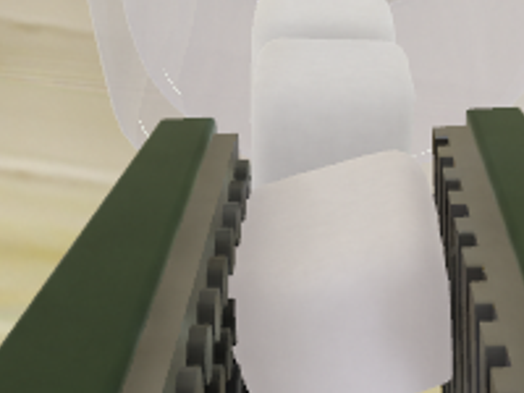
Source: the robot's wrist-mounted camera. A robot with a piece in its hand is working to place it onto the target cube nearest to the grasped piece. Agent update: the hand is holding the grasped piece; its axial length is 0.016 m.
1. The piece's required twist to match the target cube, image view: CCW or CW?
CW
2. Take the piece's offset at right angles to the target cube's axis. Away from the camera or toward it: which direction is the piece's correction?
Away from the camera.
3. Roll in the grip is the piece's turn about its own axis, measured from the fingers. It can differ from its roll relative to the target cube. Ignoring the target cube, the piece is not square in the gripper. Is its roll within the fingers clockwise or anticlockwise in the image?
Anticlockwise
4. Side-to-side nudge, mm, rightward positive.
-1 mm
